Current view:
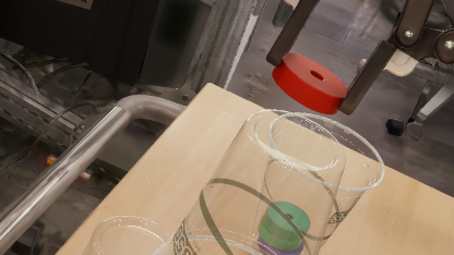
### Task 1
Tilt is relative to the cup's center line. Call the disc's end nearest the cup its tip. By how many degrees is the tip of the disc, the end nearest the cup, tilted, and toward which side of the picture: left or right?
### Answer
8.2° to the left
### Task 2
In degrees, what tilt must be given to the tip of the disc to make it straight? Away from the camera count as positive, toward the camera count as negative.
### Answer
+7.5°
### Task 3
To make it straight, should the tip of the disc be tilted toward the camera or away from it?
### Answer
The tip should be tilted 7.5° away from the camera.
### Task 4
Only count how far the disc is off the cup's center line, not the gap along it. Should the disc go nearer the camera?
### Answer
Yes
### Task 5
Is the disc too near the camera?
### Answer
No
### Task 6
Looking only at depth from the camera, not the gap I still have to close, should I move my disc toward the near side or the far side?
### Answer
Toward the near side.
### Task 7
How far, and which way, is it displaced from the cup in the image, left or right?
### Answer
5.7 mm left
